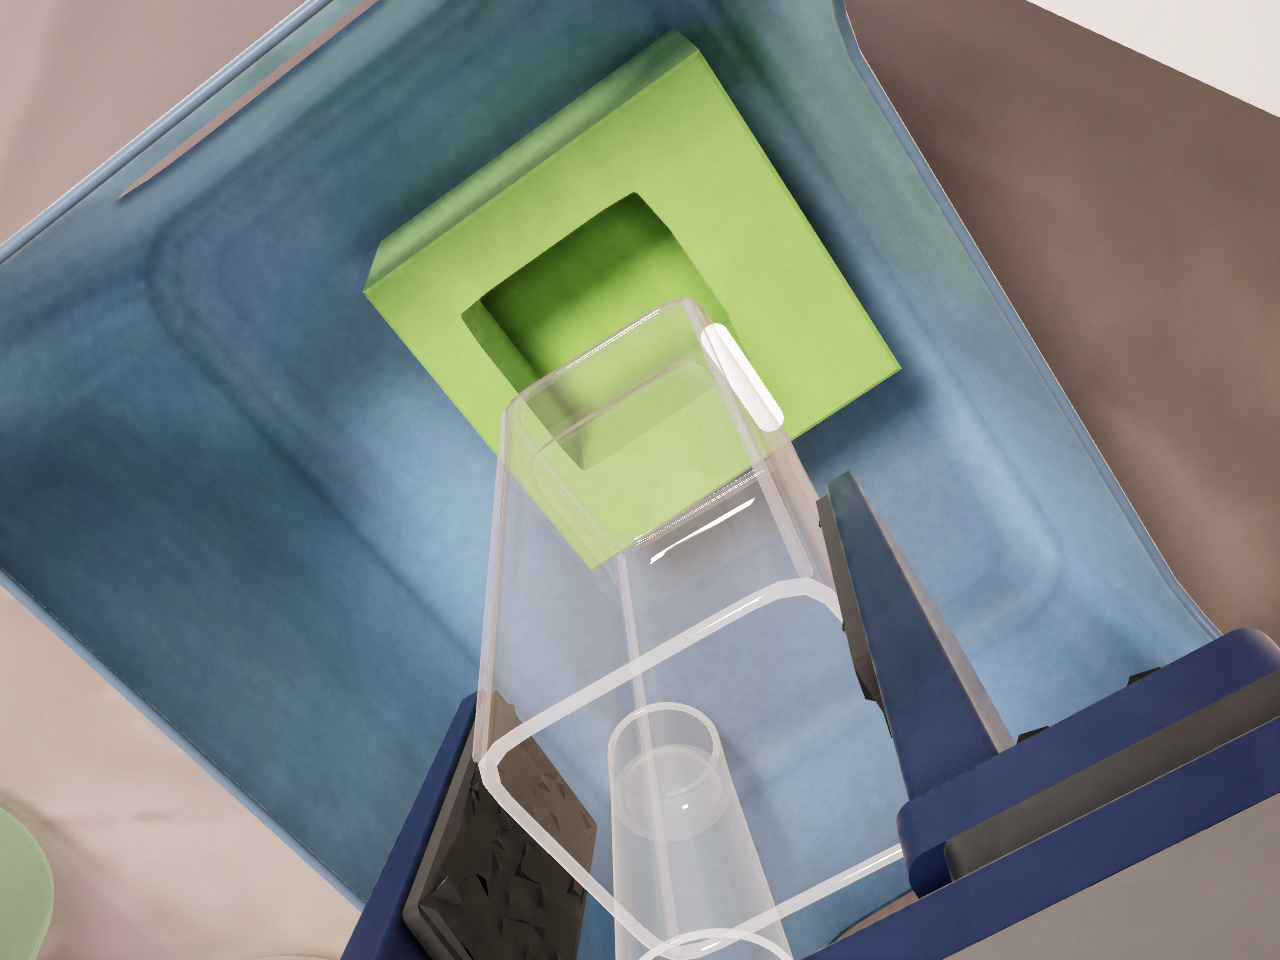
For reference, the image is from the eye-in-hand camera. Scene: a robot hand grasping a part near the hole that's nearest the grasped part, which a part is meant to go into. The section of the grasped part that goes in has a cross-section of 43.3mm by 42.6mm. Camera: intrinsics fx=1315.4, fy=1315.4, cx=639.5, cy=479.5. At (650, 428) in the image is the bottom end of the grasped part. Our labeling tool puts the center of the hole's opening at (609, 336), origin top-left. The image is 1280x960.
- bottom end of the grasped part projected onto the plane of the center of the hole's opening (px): (634, 367)
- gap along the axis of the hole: 34 mm

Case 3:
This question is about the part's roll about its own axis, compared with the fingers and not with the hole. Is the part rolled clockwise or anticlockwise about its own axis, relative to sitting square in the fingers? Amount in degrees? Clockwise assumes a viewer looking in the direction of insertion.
0.7° clockwise

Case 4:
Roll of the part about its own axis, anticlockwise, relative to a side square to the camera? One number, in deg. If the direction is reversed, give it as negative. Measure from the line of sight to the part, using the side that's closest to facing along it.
20.5
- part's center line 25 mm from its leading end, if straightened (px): (665, 485)

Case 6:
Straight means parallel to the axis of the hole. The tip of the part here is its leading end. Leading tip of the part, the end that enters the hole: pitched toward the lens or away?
Toward the lens
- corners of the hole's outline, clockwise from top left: (455, 314), (638, 184), (758, 357), (582, 475)

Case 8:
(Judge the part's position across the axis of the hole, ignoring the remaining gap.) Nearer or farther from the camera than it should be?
farther

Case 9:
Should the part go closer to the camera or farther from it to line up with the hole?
Closer
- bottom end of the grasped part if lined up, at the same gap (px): (622, 394)
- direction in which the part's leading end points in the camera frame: [-0.11, -0.52, 0.85]
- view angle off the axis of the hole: 18.6°

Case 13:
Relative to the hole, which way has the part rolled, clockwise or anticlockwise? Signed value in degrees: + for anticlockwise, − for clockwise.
-1.4
